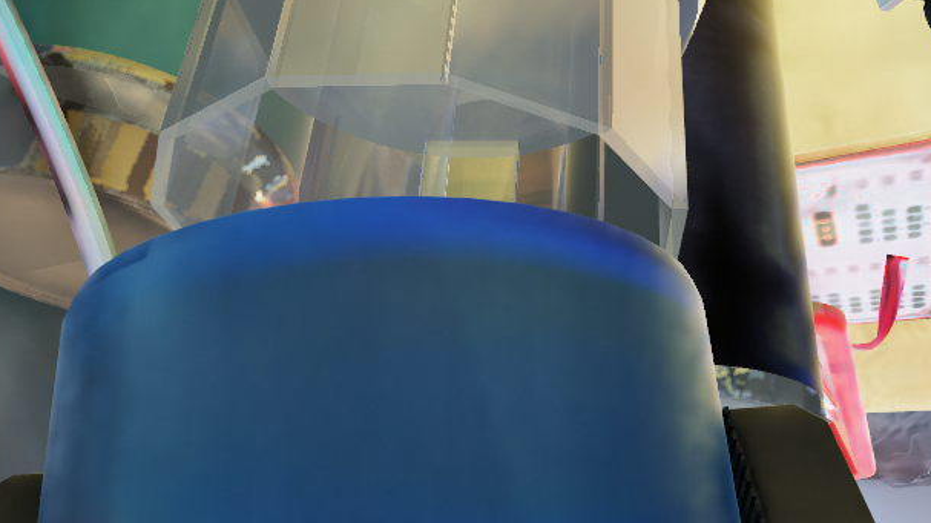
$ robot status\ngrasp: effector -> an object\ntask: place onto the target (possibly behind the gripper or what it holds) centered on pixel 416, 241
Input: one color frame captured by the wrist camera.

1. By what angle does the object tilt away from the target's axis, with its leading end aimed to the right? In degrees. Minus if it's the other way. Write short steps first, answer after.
Leading end at x=392, y=340
10 mm back along its center line: x=395, y=434
If it were straight, that would be at x=380, y=433
The difference has a component of 15.4 px to the right
At about 10.01 px/mm, that's 15.4 / 10.01 = 1.5 mm
Its tail end leans asin(1.5 / 10) = 9° that way, so its leading end points to the left
So: -9

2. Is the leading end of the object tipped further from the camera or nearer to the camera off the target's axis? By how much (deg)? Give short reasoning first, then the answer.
Leading end at x=392, y=340
10 mm back along its center line: x=395, y=434
If it were straight, that would be at x=380, y=433
The difference has a component of 0.5 px further from the camera
At about 2.5 px/mm, that's 0.5 / 2.5 = 0.2 mm
Its tail end leans asin(0.2 / 10) = 1° that way, so its leading end points nearer to the camera
So: 1° nearer

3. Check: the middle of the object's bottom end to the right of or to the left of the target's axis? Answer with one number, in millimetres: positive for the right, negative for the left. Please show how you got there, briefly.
Leading end at x=392, y=340, target at x=416, y=241
Gap along the axis ≈ 10.3 mm
Pushed straight on, it lands at x=404, y=253
Its miss has a component of 10.3 px to the left
Scale that way ≈ 9.13 px/mm
Offset = 10.3 / 9.13 = 1.1 mm
So: -1.1

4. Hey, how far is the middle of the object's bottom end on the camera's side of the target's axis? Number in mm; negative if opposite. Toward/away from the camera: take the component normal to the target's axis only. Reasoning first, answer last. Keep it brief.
Leading end at x=392, y=340, target at x=416, y=241
Gap along the axis ≈ 10.3 mm
Pushed straight on, it lands at x=404, y=253
Its miss has a component of 13.4 px further from the camera
Scale that way ≈ 4.15 px/mm
Offset = 13.4 / 4.15 = 3.2 mm
So: -3.2

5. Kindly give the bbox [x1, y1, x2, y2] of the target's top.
[150, 71, 684, 338]

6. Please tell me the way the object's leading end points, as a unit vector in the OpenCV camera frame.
[-0.06, -0.90, 0.43]

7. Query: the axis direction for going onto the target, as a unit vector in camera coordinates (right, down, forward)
[0.09, -0.88, 0.46]

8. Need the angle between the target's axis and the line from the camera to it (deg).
62
